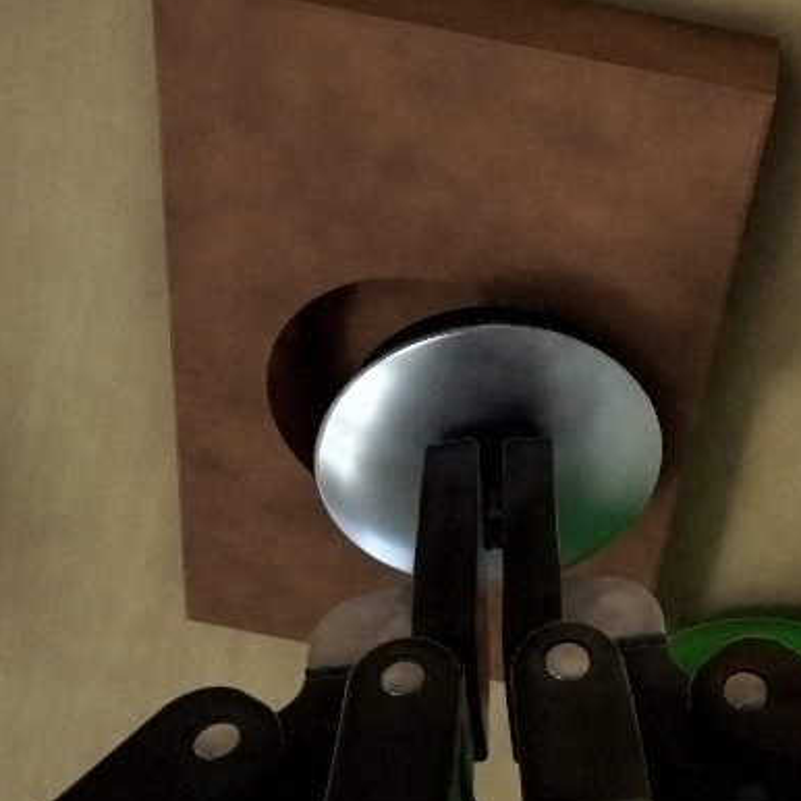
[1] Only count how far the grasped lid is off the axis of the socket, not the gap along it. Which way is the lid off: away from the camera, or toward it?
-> toward

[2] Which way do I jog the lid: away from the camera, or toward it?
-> away

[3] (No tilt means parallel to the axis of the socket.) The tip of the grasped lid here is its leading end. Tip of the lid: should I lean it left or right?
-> Right.

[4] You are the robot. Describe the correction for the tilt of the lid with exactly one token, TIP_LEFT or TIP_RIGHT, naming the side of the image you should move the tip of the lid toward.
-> TIP_RIGHT

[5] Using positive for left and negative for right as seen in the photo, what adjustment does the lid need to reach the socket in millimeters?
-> +10 mm

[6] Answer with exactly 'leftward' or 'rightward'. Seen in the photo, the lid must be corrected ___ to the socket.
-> leftward
